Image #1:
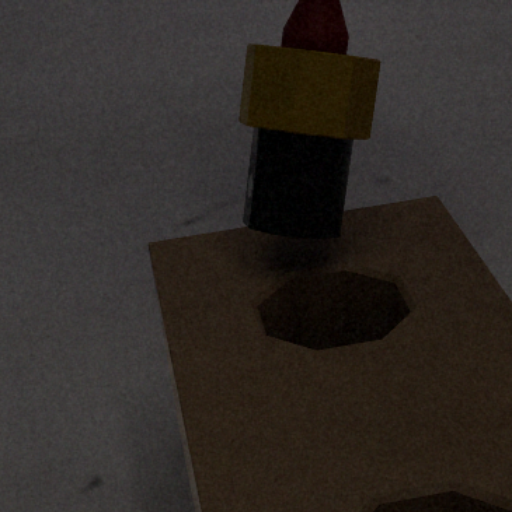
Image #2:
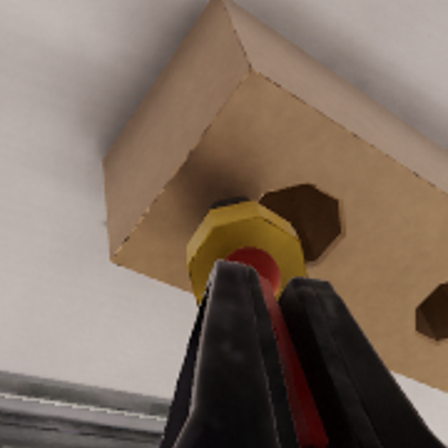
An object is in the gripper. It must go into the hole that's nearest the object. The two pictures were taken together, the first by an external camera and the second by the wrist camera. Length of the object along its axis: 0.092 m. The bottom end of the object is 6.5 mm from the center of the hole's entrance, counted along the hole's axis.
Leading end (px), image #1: (290, 230)
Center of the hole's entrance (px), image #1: (332, 304)
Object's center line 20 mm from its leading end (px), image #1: (305, 113)
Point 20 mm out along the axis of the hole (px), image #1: (325, 194)
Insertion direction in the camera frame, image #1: [0.09, 0.81, 0.58]
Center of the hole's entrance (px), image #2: (293, 230)
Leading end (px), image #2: (236, 232)
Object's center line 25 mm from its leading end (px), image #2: (246, 266)
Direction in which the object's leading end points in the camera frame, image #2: [-0.19, -0.32, 0.93]
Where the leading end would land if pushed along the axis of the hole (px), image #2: (231, 215)
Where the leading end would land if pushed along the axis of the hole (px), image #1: (293, 263)
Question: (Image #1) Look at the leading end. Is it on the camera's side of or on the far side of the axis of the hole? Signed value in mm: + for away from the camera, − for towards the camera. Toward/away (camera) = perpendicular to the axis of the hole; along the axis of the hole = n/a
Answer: 14.9
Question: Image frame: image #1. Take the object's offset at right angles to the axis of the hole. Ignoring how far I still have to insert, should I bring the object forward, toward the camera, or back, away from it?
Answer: I should bring it forward.
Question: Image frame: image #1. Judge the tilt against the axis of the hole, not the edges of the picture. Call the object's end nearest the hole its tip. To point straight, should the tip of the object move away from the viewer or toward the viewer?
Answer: away
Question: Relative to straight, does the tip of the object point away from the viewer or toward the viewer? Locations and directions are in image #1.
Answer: toward
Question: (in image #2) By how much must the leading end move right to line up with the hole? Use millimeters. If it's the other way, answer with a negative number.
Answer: 12.5
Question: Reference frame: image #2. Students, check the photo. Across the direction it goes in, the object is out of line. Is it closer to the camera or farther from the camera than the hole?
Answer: Closer
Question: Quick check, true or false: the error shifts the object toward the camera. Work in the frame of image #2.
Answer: True
